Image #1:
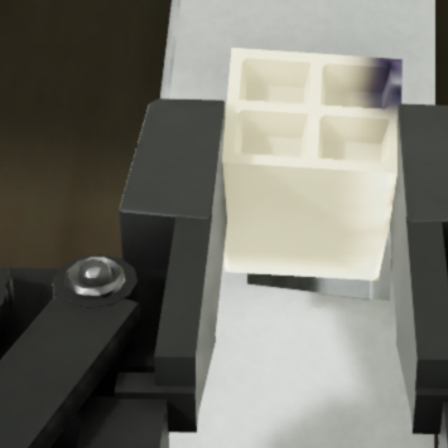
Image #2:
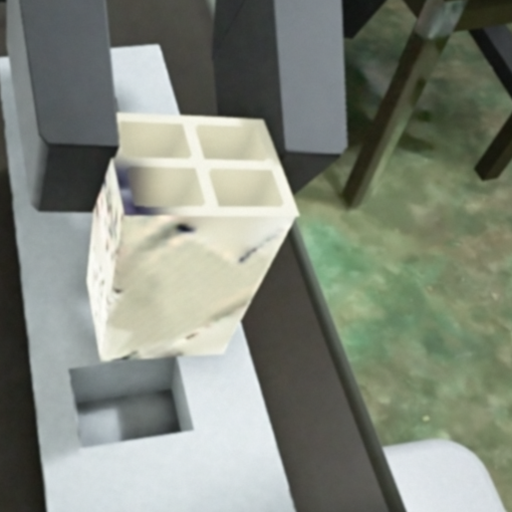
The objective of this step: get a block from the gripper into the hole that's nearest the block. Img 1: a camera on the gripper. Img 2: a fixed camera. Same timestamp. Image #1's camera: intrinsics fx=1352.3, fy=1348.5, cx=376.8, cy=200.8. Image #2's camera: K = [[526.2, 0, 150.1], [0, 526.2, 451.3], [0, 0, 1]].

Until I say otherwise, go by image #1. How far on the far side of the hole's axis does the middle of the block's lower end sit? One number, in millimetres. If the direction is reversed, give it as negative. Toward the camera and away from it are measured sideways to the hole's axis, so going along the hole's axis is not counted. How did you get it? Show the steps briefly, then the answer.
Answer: Image #1: lower end at [304, 223], hole at [321, 241]
Image #2: lower end at [155, 315], hole at [130, 399]
Let g be the gap along the axis, d the offset away from image #1's camera, and s the offset to the right in image #1
s ≈ -2.8 mm
In image #1 it looks 1.1 mm out along the axis: 0.48 g + 0.88 d + 0.01 s = 1.1
In image #2 it looks 11.5 mm out along the axis: 0.47 g - 0.87 d + 0.14 s = 11.5
Solving: g = 13.8 mm, d = -6.2 mm
=> -6.2
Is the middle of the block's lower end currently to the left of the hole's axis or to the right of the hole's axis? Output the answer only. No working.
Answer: Left
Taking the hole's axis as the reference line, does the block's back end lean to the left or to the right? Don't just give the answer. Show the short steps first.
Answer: Lower end at [304, 223]
20 mm back along its center line: [312, 130]
If it were straight, that would be at [340, 135]
The difference has a component of 27.5 px to the left
At about 9.81 px/mm, that's 27.5 / 9.81 = 2.8 mm
Its back end leans asin(2.8 / 20) = 8° that way, so its lower end points to the right
=> Left
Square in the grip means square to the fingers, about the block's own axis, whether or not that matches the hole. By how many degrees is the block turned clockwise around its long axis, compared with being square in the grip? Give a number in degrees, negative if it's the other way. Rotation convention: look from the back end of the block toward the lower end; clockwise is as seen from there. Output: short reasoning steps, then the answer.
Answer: Across its lower end, its midline runs from [228, 218] to [379, 227]
Square in the fingers, that would run from [228, 219] to [379, 226]
So it's rolled about 1° clockwise
=> 1
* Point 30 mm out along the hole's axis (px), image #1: [376, 119]
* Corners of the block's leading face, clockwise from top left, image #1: [232, 167], [381, 176], [378, 280], [224, 271]
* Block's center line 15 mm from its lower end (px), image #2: [179, 233]
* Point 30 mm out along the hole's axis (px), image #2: [128, 266]
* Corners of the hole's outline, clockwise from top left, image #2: [68, 368], [176, 353], [194, 430], [79, 448]
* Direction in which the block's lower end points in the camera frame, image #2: [-0.17, 0.39, 0.91]
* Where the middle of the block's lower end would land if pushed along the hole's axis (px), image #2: [152, 368]
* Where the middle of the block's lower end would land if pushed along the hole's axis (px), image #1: [283, 273]
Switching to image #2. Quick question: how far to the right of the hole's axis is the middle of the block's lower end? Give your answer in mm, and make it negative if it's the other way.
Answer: 3.5
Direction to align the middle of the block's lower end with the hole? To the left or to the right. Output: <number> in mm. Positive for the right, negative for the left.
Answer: -3.5
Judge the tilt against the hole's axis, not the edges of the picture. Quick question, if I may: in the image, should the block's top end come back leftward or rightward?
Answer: It should come back 8° leftward.
